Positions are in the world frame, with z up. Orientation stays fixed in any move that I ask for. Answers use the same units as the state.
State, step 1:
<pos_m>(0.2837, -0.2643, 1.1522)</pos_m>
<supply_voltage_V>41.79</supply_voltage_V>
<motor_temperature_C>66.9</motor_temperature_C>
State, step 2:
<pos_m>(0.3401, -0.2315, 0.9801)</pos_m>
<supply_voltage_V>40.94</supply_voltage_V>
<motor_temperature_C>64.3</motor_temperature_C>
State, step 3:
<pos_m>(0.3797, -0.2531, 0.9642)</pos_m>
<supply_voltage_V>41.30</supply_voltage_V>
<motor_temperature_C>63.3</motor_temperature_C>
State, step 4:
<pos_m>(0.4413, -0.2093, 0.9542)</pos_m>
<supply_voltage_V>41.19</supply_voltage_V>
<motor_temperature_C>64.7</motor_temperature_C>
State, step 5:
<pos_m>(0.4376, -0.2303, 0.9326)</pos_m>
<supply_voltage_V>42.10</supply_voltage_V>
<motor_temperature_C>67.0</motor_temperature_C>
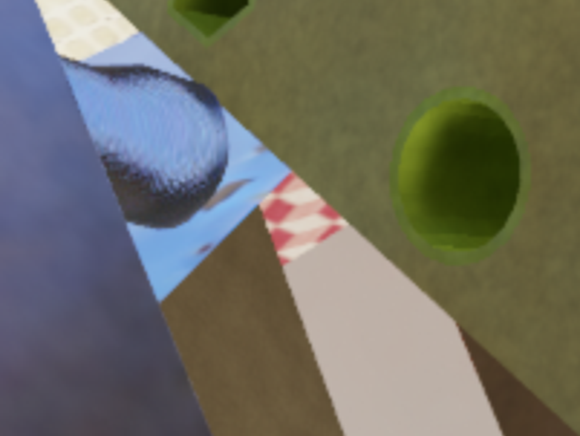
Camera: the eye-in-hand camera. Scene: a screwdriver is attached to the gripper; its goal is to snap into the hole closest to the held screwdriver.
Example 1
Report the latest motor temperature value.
67.0 C
